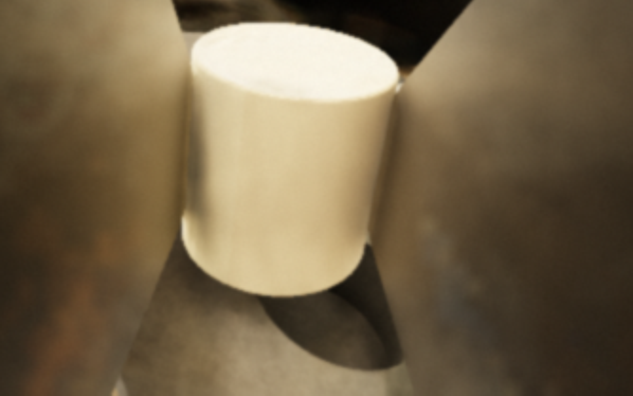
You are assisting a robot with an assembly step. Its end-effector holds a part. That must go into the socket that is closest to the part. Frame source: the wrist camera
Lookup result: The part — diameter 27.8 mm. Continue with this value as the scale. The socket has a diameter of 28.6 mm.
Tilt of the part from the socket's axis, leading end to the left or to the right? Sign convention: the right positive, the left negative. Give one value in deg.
13

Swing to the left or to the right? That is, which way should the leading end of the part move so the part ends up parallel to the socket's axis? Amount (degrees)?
Left, 13°

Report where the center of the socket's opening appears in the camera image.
(339, 289)

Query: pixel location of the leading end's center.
(273, 233)

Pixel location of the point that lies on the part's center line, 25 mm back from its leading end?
(292, 85)

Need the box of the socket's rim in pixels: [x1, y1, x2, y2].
[252, 225, 424, 370]

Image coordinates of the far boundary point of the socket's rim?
(358, 238)

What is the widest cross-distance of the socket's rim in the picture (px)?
187 px

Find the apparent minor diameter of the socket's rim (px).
123 px

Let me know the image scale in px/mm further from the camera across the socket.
4.3

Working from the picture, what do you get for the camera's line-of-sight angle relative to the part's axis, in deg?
53°

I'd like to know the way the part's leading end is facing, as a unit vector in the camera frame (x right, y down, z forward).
[-0.12, 0.91, 0.40]

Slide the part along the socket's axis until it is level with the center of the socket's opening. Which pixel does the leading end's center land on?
(263, 257)

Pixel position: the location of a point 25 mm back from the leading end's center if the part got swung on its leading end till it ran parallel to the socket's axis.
(331, 98)

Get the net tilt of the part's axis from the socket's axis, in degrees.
13°
